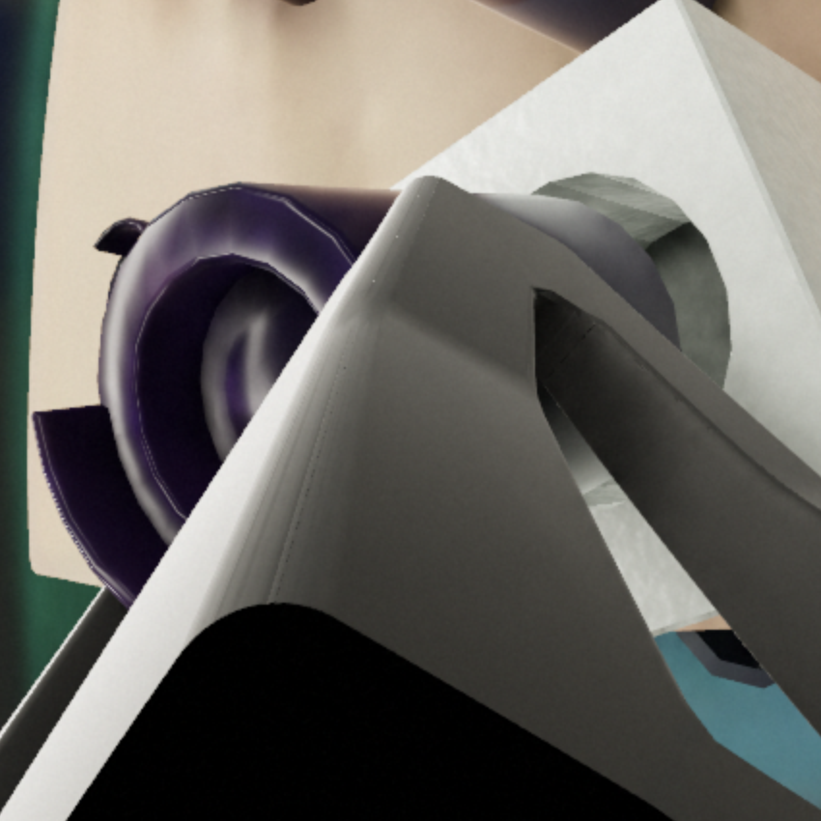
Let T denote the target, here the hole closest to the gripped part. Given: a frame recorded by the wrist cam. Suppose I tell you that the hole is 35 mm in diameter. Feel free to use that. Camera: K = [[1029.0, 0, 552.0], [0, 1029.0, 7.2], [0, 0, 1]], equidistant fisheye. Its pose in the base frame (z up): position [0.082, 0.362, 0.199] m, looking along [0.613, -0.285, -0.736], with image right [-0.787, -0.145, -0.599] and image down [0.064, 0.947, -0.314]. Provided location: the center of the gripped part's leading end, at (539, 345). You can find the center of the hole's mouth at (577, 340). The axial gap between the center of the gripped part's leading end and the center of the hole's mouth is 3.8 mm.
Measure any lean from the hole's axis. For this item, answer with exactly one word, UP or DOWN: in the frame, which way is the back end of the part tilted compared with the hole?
DOWN
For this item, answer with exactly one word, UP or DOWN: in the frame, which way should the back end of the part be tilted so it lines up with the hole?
UP
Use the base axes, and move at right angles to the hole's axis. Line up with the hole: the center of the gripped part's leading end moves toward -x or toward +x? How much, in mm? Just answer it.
-x, 1.7 mm
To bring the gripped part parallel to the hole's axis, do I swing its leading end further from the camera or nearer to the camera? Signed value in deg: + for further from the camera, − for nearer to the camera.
-10
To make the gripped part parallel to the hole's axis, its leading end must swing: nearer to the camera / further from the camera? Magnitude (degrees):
nearer, 10 degrees
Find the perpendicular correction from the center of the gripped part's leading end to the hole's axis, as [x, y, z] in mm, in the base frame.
[-1.7, -1.0, 0.0]
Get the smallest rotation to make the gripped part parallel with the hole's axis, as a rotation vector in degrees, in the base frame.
[9, 11, 0]
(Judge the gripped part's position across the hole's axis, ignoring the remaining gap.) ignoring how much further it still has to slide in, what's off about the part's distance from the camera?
it's too far
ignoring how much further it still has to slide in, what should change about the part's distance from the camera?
make it closer
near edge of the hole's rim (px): (731, 352)
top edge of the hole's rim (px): (593, 171)
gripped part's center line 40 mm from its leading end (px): (264, 404)
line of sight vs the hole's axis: 36 degrees
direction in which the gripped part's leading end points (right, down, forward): [0.46, 0.17, 0.87]
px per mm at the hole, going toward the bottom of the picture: 9.6
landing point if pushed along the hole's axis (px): (562, 347)
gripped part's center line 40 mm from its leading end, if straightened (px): (204, 300)
